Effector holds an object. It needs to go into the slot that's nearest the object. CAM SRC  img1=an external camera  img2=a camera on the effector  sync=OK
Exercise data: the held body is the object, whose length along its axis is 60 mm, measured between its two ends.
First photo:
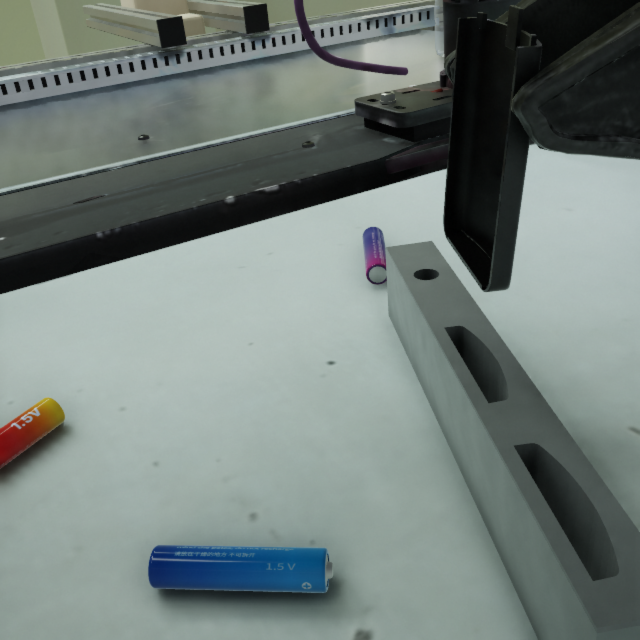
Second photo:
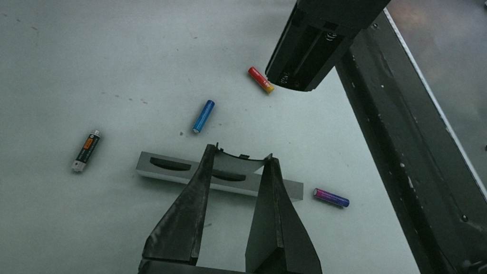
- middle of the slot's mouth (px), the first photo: (479,359)
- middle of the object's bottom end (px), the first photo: (478,262)
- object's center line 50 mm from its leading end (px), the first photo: (500,58)
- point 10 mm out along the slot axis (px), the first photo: (480,328)
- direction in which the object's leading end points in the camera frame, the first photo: [0.02, 0.85, 0.52]
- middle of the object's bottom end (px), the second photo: (232,168)
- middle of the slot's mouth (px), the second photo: (226,176)
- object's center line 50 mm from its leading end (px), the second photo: (242,155)
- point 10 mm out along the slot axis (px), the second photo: (228,174)
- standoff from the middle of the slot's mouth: 29.9 mm
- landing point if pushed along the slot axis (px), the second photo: (227,175)
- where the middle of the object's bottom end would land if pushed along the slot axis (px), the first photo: (476,359)

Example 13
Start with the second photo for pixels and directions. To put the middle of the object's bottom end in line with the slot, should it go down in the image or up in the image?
down

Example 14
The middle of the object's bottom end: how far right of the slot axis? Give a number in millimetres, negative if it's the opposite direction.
+0.6

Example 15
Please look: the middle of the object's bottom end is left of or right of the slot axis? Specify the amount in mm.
right, 0.6 mm

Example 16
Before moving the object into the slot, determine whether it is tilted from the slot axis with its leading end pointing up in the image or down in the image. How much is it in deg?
up, 3.2°

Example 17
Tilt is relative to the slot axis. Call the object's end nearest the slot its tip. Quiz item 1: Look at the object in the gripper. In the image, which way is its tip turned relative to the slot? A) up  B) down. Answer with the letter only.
A

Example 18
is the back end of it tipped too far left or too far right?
left

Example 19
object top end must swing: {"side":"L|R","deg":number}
{"side":"R","deg":2.8}

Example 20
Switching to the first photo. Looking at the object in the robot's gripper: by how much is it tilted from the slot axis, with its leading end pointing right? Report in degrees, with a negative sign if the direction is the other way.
-4.1

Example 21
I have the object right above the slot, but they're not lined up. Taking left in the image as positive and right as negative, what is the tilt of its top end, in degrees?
-4.1°
